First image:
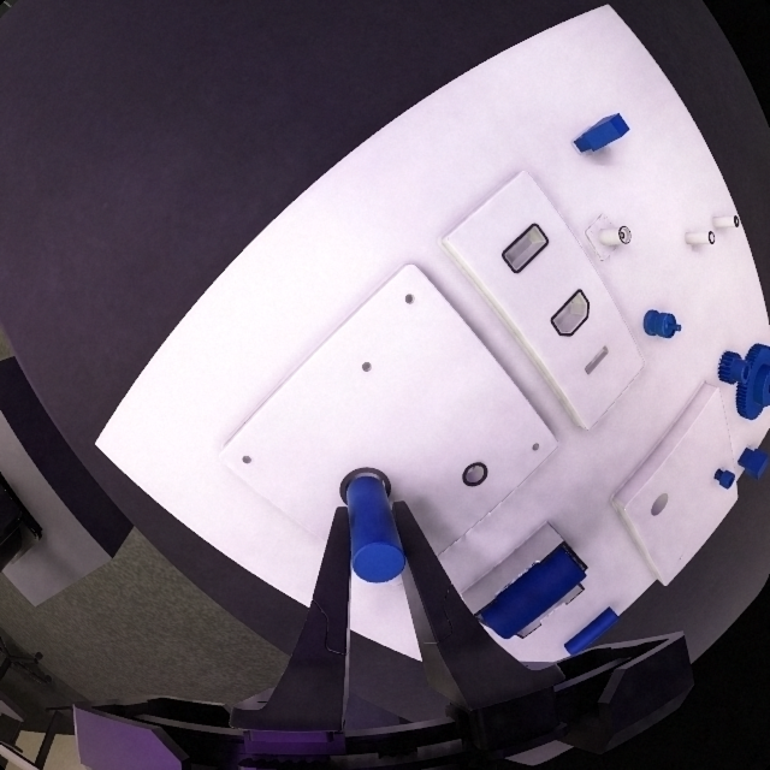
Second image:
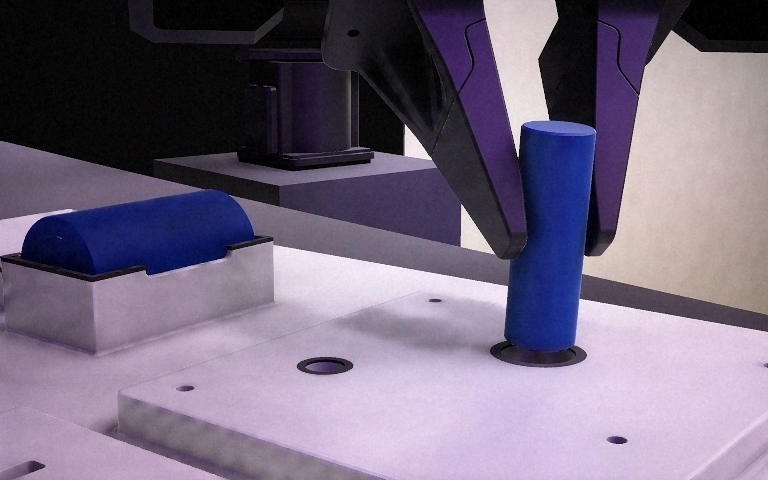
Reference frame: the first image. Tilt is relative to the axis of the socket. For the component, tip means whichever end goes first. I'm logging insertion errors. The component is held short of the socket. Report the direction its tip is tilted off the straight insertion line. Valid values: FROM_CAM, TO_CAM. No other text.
FROM_CAM
